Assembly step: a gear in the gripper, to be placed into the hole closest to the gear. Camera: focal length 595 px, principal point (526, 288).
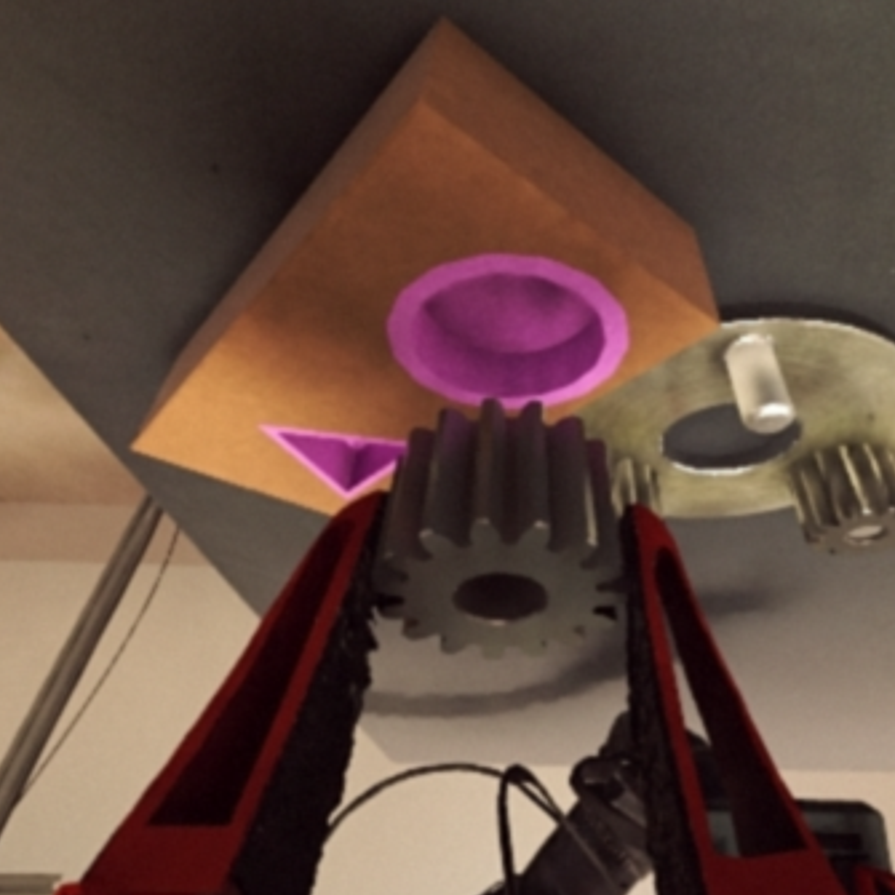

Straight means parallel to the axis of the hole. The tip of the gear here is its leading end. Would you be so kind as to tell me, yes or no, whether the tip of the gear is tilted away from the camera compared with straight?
Yes
